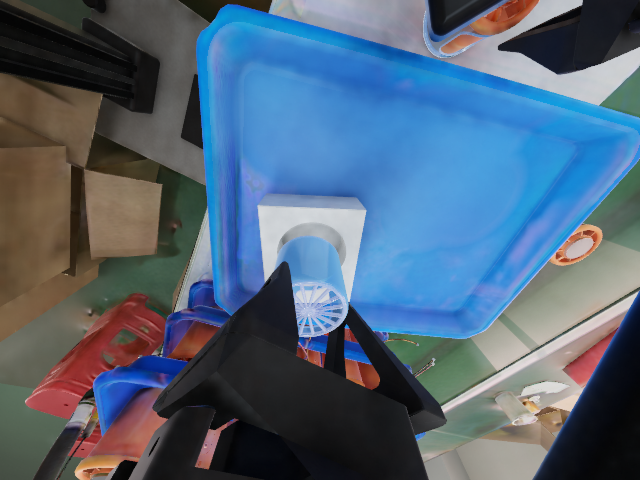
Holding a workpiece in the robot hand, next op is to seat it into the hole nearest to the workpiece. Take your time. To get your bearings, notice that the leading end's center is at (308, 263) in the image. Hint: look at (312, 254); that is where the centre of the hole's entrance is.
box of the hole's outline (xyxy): [277, 222, 346, 281]
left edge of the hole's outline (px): (277, 254)
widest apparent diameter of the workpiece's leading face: 62 px
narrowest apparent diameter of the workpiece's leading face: 51 px
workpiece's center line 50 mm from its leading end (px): (307, 306)
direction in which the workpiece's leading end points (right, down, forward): [-0.04, -0.48, 0.88]
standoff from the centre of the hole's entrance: 1.9 mm
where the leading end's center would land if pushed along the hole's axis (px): (308, 261)
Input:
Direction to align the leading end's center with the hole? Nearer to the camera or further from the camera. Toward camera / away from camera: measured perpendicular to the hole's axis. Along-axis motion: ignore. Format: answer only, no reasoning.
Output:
nearer
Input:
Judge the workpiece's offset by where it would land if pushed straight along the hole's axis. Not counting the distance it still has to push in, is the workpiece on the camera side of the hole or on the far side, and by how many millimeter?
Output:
On the far side, 8.3 mm.
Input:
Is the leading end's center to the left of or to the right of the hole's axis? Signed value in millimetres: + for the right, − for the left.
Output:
-3.4
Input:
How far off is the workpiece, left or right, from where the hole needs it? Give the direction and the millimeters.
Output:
3.4 mm left
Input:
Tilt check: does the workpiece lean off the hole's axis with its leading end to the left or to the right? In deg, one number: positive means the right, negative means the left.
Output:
0
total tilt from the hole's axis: 1 deg
